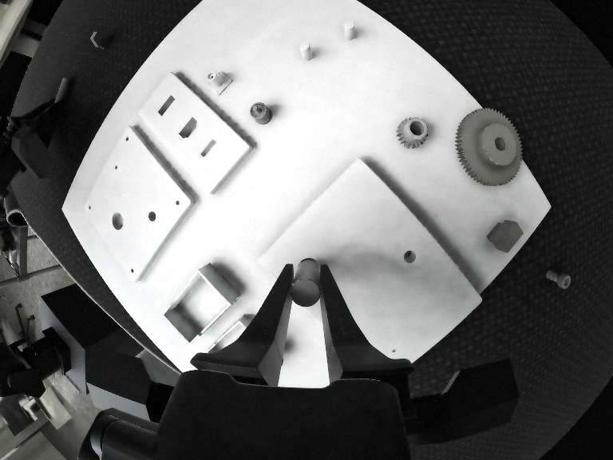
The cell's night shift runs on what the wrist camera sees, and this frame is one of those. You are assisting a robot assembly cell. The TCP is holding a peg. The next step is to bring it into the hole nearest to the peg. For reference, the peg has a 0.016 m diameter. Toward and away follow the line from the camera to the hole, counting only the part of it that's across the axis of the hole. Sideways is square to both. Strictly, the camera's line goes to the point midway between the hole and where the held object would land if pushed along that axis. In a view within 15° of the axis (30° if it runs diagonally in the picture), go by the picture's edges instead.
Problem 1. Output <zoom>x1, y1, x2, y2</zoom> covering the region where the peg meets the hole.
<zoom>250, 210, 350, 310</zoom>
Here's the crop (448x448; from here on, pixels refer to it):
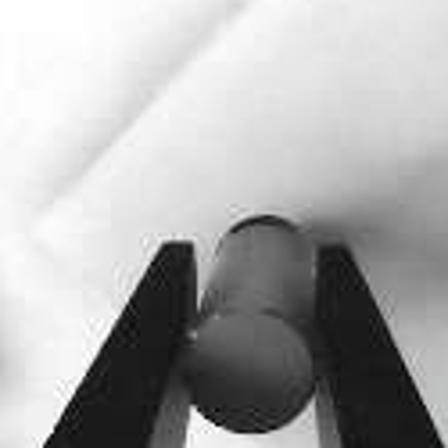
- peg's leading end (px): [263, 274]
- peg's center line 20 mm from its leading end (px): [258, 307]
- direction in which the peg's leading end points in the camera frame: [0.04, -0.08, 1.00]
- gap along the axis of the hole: 3.9 mm
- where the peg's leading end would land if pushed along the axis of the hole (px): [266, 267]
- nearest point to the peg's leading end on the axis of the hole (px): [264, 273]
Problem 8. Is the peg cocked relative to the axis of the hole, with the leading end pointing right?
no
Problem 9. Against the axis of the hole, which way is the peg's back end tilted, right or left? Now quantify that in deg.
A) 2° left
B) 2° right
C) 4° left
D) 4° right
D
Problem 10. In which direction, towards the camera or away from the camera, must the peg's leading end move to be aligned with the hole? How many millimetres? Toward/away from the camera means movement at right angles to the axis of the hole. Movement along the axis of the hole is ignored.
0.1 mm towards
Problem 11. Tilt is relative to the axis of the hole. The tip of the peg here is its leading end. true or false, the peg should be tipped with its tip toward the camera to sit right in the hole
true
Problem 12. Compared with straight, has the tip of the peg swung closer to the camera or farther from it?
farther
